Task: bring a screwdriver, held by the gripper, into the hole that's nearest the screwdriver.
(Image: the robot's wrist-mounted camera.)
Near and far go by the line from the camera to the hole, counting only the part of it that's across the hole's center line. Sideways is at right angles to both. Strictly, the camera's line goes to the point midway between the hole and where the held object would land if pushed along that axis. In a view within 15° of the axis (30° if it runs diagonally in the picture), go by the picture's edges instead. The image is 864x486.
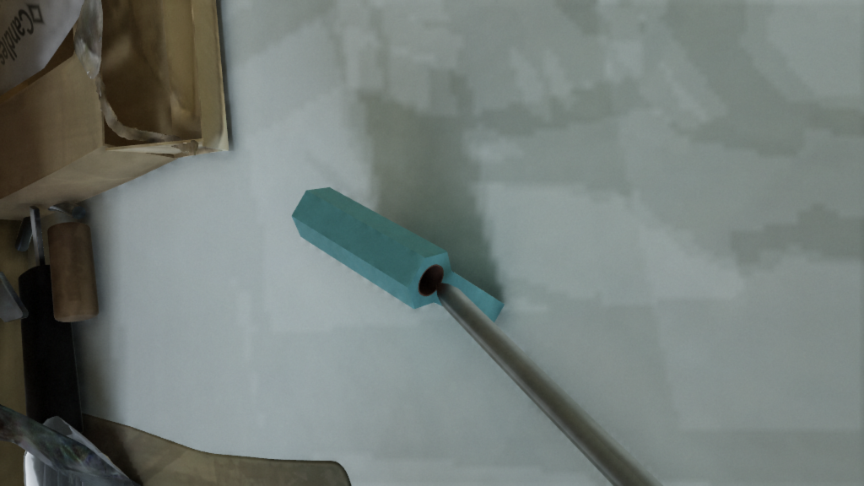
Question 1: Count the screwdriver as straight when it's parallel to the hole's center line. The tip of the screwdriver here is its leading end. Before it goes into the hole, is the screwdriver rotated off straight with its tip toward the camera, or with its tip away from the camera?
It's rotated with its tip away from the camera.
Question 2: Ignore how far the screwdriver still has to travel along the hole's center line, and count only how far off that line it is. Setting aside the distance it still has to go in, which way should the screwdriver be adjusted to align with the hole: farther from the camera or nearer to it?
Nearer
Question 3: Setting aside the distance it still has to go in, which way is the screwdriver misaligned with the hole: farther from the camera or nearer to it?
Farther
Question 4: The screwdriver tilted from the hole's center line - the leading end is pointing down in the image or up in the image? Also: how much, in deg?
9° up
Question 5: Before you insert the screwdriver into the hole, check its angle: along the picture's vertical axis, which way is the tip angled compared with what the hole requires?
Up
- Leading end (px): [438, 285]
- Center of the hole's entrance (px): [431, 280]
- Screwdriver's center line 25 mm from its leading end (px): [483, 331]
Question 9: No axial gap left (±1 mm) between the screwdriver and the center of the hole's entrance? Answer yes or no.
Yes
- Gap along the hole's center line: 0.5 mm
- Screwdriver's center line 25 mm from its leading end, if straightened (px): [511, 328]
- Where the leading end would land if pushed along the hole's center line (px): [437, 284]
